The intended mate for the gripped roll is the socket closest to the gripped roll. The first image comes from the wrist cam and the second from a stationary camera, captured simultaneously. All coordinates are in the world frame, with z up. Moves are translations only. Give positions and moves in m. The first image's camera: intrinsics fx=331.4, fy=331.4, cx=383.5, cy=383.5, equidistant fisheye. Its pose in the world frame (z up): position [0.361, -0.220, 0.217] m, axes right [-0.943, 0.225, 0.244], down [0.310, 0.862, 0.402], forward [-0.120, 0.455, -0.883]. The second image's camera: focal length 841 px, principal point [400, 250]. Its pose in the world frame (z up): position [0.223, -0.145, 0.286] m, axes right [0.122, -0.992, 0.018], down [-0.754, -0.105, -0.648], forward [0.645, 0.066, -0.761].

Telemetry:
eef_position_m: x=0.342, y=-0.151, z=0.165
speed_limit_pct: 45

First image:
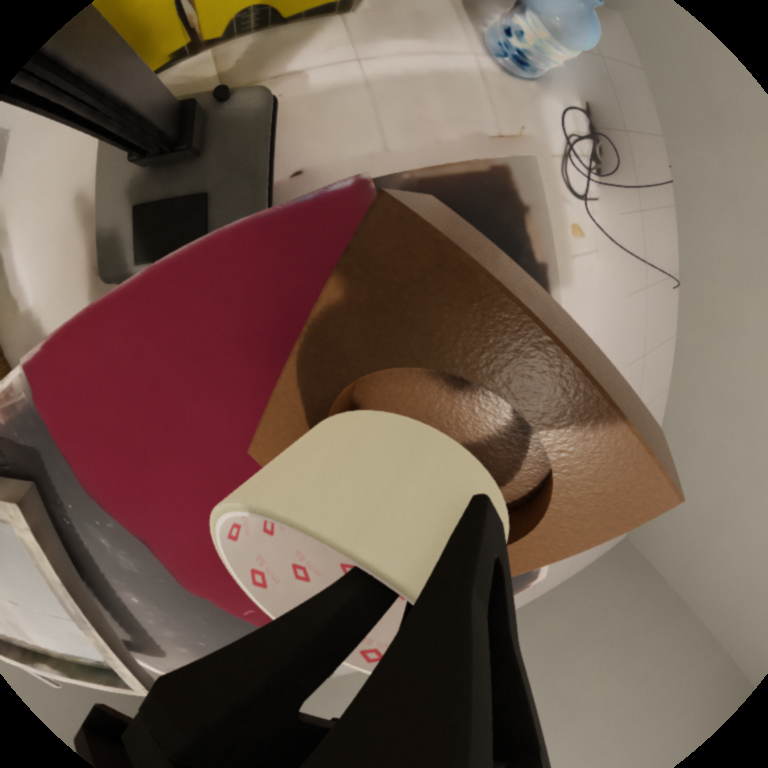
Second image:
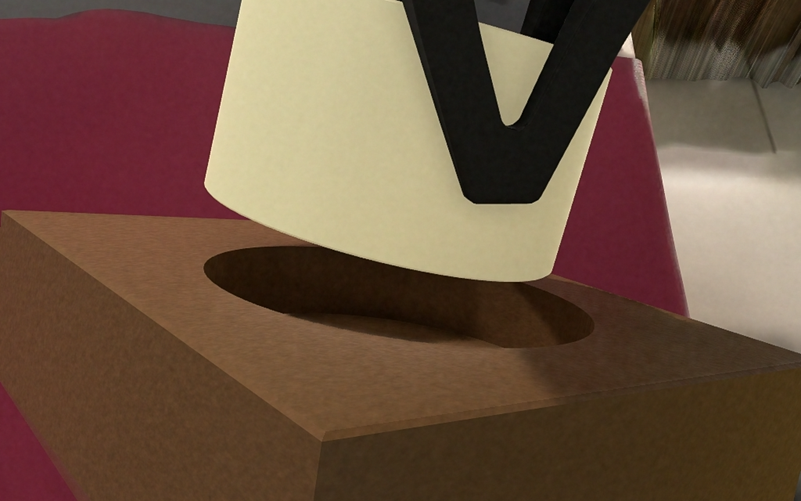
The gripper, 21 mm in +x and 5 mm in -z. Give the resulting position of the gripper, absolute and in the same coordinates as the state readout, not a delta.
x=0.363, y=-0.151, z=0.160
